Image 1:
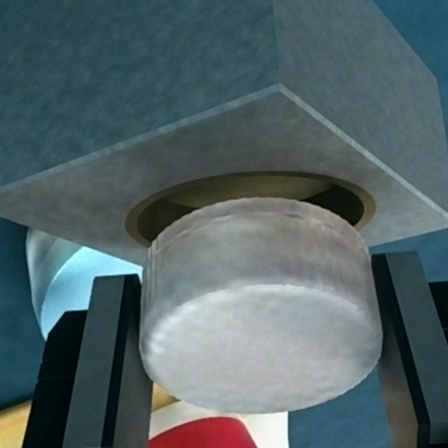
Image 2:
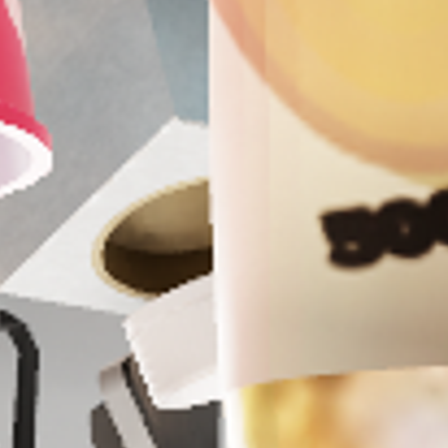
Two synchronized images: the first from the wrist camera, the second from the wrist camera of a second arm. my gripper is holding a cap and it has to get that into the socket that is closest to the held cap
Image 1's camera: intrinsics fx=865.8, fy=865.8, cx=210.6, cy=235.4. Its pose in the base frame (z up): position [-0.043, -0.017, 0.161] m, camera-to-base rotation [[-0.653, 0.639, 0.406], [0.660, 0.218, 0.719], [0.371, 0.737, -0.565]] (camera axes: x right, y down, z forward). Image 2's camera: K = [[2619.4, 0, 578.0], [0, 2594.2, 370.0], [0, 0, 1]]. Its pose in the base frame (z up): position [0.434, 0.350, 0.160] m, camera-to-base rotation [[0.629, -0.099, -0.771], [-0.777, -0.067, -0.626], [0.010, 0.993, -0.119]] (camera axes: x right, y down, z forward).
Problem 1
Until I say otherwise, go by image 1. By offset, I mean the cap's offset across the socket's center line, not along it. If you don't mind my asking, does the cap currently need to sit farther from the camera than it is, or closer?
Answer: farther

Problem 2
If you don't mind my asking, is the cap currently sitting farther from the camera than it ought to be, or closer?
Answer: closer

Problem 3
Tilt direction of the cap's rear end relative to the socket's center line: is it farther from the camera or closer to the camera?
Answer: Closer

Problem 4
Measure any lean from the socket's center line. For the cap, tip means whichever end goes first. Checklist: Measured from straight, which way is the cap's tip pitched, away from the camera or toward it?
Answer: The tip is pitched 20.5° away from the camera.

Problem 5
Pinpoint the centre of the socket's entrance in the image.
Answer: (250, 221)

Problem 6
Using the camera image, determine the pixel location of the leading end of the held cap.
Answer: (255, 273)

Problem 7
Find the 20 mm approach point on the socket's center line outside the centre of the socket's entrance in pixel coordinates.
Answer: (258, 332)

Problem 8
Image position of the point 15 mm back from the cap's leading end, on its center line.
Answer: (260, 347)

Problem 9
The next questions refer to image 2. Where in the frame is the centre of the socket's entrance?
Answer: (207, 238)

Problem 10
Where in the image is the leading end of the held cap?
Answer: (222, 289)

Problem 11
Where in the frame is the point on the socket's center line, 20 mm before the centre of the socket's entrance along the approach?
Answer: (230, 328)

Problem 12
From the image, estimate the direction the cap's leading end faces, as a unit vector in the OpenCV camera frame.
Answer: [-0.36, -0.93, 0.10]

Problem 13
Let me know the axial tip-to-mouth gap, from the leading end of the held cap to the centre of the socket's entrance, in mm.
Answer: 10.2 mm

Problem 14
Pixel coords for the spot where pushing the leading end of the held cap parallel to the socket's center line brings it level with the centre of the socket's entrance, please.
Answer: (210, 244)

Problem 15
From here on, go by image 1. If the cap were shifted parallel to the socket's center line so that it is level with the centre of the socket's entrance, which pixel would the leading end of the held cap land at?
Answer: (251, 217)

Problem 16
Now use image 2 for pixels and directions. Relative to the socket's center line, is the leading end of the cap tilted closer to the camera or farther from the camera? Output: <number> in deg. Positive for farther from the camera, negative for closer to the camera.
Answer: -19.6

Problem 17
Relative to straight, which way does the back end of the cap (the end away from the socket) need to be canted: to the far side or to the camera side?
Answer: Camera side
